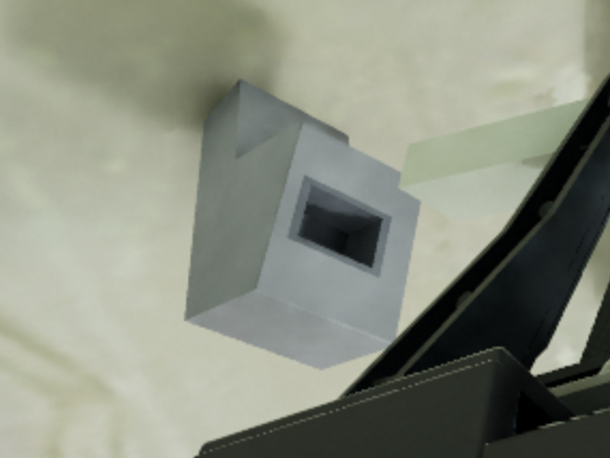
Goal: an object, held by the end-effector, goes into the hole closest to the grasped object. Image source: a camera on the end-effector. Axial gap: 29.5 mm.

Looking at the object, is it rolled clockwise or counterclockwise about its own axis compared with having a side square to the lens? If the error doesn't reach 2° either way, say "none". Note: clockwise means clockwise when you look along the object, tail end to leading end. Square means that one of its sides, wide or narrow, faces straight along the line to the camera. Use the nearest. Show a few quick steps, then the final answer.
Across its leading end, its midline runs from (427, 205) to (437, 162)
Square to the camera, that would run from (437, 206) to (427, 160)
So it's rolled about 33° clockwise
Answer: Clockwise
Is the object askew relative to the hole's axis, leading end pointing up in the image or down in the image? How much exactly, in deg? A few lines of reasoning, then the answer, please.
Leading end at (432, 183)
20 mm back along its center line: (511, 165)
If it were straight, that would be at (502, 150)
The difference has a component of 17.6 px down in the image
At about 5.57 px/mm, that's 17.6 / 5.57 = 3.2 mm
Its tail end leans asin(3.2 / 20) = 9° that way, so its leading end points up in the image
Answer: Up, 9°
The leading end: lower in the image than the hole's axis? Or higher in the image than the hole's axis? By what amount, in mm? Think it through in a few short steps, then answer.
Leading end at (432, 183), hole at (342, 226)
Gap along the axis ≈ 29.5 mm
Pushed straight in, it lands at (342, 225)
Its miss has a component of 1.0 px up in the image
Scale that way ≈ 4.79 px/mm
Offset = 1.0 / 4.79 = 0.2 mm
Answer: Higher, 0.2 mm
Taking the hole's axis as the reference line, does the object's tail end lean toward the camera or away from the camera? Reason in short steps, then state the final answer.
If it were straight, the object would be seen about 44° from end-on
It's seen about 47° from end-on
Its tail end leans 47 - 44 = 3° away from the camera, so its leading end points toward the camera
Answer: Away
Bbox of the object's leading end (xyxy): [398, 144, 464, 221]
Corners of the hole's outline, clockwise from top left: (311, 184), (382, 218), (372, 268), (298, 235)
